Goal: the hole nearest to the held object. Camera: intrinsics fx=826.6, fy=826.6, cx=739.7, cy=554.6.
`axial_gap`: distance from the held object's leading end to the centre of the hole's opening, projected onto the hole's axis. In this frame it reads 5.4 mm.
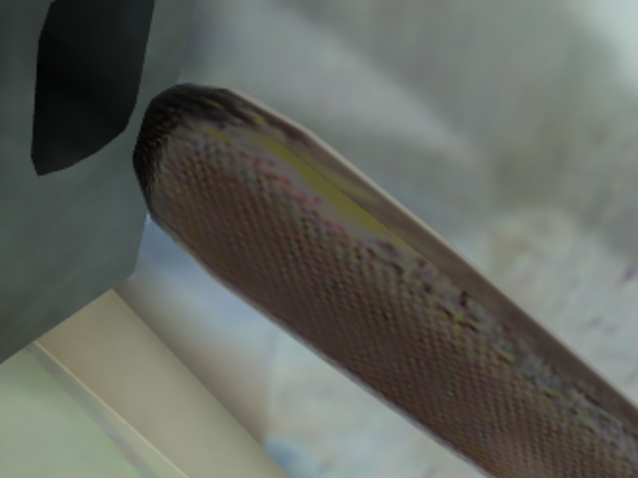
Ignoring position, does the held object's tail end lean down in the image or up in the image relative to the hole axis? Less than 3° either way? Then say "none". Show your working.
Leading end at (159, 125)
50 mm back along its center line: (531, 426)
If it were straight, that would be at (528, 430)
The difference has a component of 5.5 px up in the image
At about 7.66 px/mm, that's 5.5 / 7.66 = 0.7 mm
Its tail end leans asin(0.7 / 50) = 1° that way, so its leading end points down in the image
Answer: none

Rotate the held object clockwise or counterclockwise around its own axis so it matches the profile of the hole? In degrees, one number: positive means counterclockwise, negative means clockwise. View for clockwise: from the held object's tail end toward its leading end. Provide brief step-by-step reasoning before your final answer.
Across its leading end, its midline runs from (133, 138) to (183, 114)
Matched to the hole, that would run from (132, 140) to (183, 111)
So it's rolled about 6° clockwise
Answer: 6

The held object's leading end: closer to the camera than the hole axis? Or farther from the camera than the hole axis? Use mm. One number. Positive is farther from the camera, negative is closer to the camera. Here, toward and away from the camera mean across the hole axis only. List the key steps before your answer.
Leading end at (159, 125), hole at (93, 75)
Gap along the axis ≈ 5.4 mm
Pushed straight in, it lands at (110, 85)
Its miss has a component of 19.3 px farther from the camera
Scale that way ≈ 5.1 px/mm
Offset = 19.3 / 5.1 = 3.8 mm
Answer: 3.8
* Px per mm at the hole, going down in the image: 9.8
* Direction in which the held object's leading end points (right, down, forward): [-0.71, -0.59, -0.37]
